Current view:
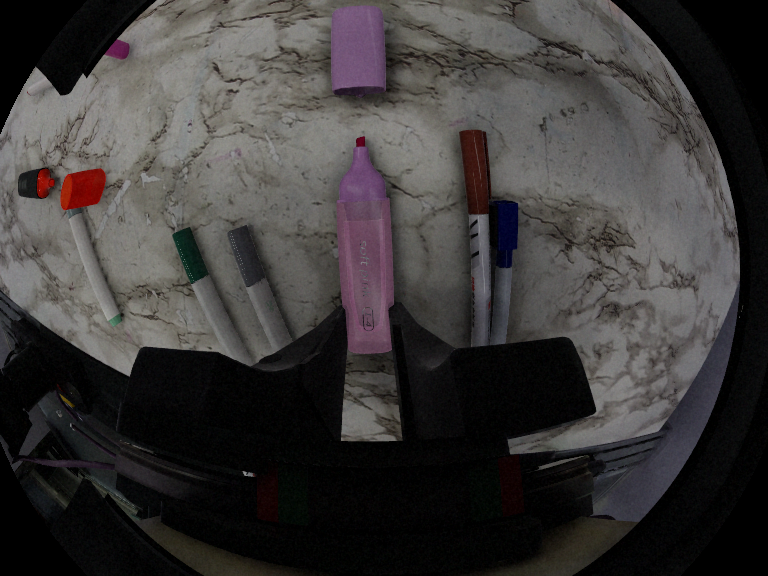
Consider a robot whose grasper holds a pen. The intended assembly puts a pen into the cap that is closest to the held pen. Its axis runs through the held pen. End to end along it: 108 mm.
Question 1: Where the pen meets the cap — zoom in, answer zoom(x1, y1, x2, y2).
zoom(290, 70, 450, 230)
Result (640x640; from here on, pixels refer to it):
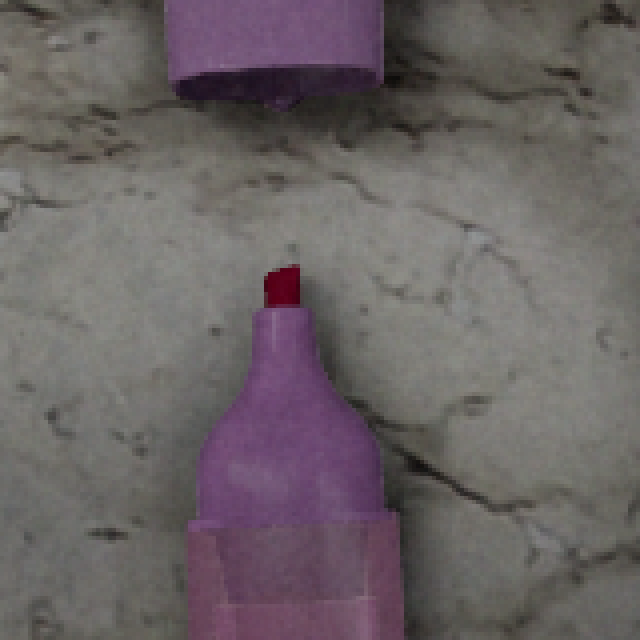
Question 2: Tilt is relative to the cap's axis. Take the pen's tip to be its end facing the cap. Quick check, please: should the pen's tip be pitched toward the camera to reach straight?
Yes
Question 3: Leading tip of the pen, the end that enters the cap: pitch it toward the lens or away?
Toward the lens
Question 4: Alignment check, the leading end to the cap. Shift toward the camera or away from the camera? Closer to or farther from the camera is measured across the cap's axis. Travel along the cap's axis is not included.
Toward
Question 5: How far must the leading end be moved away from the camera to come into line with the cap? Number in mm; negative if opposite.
-6.3
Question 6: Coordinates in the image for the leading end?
(282, 264)
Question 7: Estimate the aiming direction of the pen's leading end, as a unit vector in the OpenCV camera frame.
[-0.04, -0.95, -0.30]
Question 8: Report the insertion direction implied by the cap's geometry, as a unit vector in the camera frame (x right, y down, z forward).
[-0.03, -0.91, -0.42]
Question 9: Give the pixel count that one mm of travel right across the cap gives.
9.1
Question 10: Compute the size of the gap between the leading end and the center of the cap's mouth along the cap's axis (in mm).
21.1
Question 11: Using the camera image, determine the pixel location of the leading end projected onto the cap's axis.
(283, 259)
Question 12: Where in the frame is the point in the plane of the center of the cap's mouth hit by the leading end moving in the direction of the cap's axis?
(276, 96)
